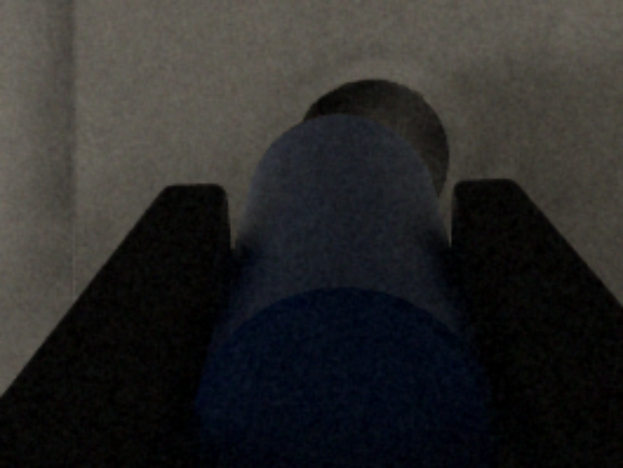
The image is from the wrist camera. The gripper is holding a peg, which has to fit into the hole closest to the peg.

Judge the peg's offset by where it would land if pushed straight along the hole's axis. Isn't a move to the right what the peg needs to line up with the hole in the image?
Yes

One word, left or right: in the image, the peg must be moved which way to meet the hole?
right

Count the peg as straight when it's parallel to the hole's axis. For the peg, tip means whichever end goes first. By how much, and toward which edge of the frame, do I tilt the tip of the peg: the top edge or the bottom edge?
8° toward the bottom edge

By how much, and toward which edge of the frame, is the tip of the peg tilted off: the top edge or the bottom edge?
8° toward the top edge

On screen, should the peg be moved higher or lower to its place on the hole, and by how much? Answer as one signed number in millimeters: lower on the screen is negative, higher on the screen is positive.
+2 mm

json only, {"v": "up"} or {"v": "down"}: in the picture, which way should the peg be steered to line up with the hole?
{"v": "up"}

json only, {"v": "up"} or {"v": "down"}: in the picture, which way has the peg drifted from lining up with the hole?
{"v": "down"}
